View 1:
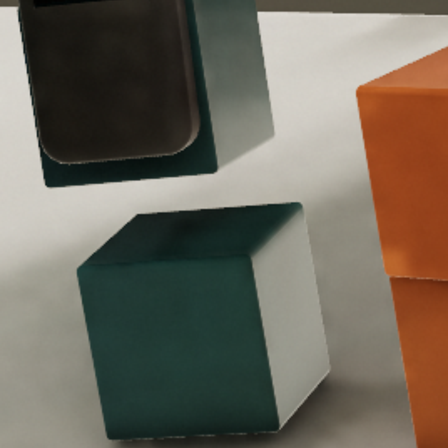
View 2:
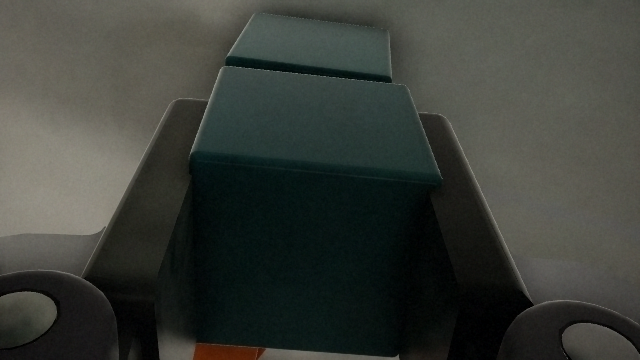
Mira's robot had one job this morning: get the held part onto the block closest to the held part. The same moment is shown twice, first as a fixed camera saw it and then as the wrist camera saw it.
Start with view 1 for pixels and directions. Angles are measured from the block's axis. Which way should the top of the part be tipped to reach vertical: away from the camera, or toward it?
toward

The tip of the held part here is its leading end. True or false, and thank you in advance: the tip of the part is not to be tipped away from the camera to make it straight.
False

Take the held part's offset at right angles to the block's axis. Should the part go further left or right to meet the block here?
right

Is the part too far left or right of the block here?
left

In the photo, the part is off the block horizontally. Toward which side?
The left side

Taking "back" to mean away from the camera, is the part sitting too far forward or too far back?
too far back

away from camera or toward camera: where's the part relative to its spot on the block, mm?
away from camera, 2.5 mm

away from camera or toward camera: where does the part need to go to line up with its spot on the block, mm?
toward camera, 2.5 mm
